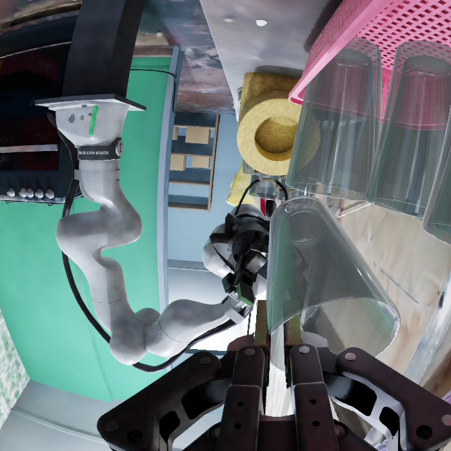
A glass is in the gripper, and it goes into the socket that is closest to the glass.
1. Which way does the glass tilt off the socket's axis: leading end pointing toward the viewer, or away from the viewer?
away
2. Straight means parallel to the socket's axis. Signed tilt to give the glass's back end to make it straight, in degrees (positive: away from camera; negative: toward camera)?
+7°
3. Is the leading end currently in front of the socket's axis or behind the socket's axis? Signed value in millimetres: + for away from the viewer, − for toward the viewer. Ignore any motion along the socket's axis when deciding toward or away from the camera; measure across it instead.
30
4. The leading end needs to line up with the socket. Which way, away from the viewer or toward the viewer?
toward
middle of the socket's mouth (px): x=279, y=138
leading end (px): x=301, y=223
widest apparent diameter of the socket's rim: 50 px
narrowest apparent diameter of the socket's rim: 45 px
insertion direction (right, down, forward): [-0.09, -0.63, 0.77]
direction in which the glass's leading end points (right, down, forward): [-0.06, -0.53, 0.84]
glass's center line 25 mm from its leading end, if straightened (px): x=306, y=242
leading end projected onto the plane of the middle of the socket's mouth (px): x=283, y=161
